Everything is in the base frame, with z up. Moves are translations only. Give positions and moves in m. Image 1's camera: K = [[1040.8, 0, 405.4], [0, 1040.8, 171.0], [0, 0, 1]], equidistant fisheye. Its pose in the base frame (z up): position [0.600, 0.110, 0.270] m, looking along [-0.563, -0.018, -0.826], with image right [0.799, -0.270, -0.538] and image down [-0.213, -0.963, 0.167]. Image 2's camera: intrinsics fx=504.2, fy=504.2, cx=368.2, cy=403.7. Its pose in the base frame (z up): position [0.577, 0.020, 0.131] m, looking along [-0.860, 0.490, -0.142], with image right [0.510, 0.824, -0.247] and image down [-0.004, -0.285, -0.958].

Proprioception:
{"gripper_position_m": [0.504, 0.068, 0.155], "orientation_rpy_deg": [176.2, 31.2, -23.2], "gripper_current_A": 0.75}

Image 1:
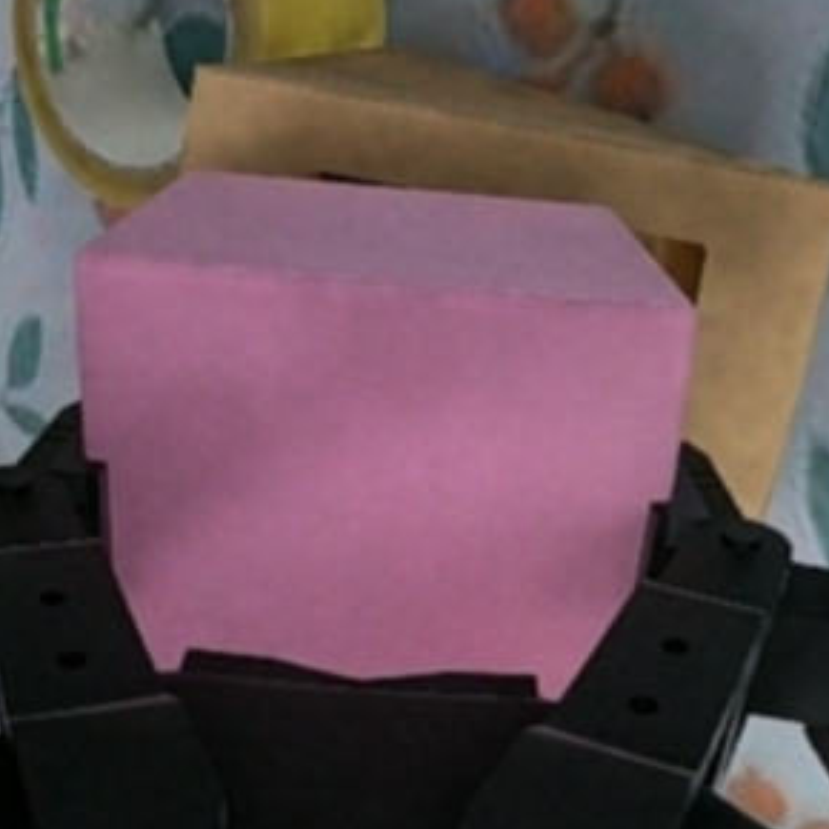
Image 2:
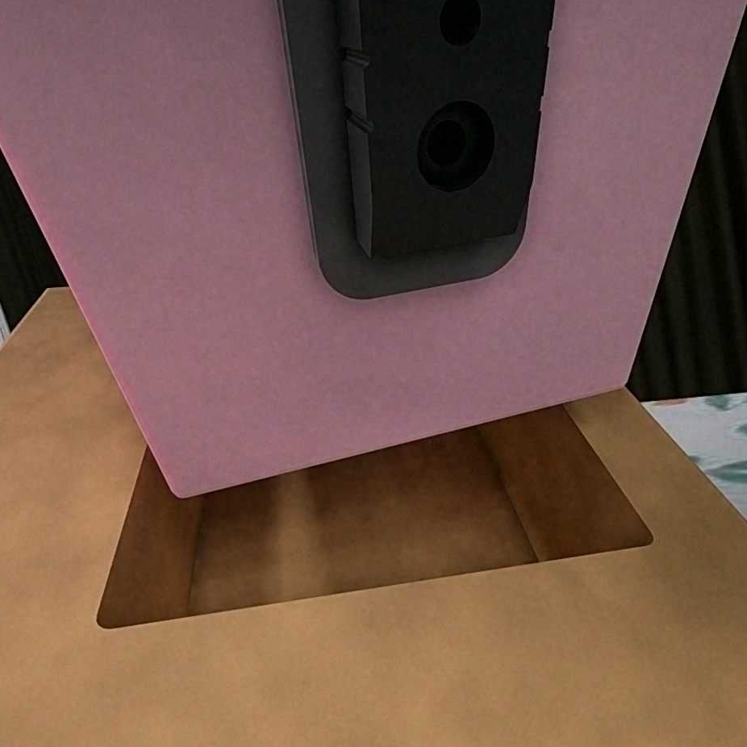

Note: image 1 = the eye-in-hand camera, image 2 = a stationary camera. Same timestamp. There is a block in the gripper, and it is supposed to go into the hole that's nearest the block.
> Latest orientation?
[176.2, 31.2, -23.2]
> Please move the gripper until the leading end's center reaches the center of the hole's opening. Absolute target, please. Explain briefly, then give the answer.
Now at [0.504, 0.068, 0.155]
Move by [0.008, -0.009, -0.013]
x: 0.504 + 0.008 = 0.512
y: 0.068 - 0.009 = 0.059
z: 0.155 - 0.013 = 0.142
So: [0.512, 0.059, 0.142]
